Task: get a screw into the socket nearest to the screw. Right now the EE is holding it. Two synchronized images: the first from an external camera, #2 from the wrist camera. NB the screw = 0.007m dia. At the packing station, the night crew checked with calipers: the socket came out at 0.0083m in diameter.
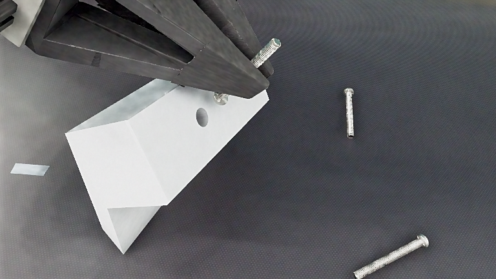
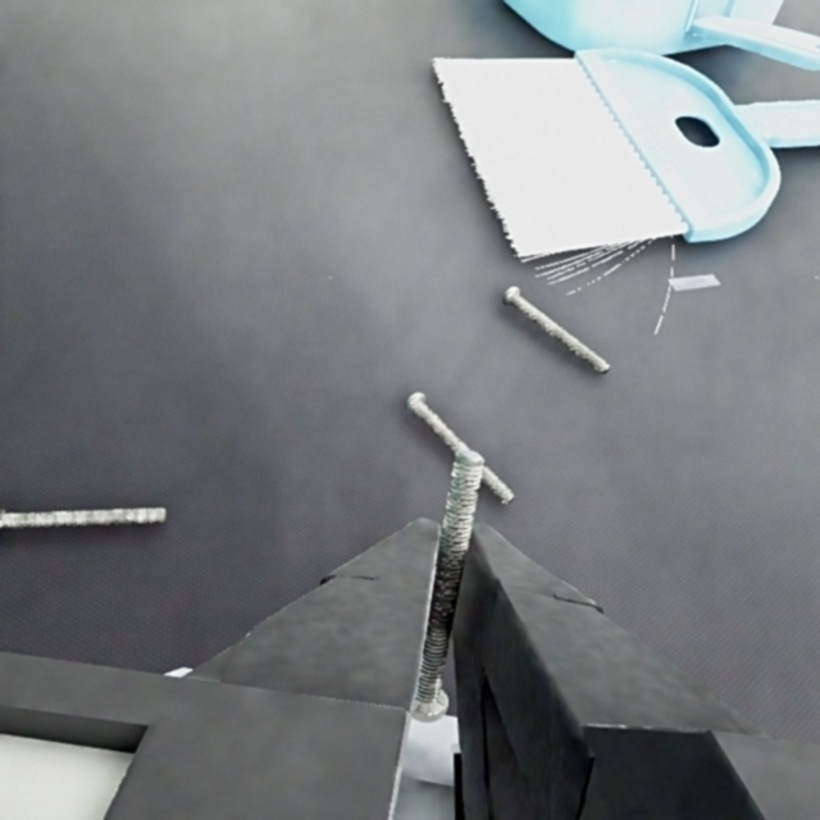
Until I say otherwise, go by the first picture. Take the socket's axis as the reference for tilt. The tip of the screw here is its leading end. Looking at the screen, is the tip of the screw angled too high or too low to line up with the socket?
Too low
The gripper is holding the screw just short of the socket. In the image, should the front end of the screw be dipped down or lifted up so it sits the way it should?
up
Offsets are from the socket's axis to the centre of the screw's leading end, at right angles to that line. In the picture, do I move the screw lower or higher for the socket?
Move it lower in the picture.
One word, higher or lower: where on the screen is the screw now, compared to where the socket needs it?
higher
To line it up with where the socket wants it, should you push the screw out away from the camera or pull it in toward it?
Pull in
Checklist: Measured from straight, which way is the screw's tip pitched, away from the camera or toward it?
The tip is pitched 16° away from the camera.
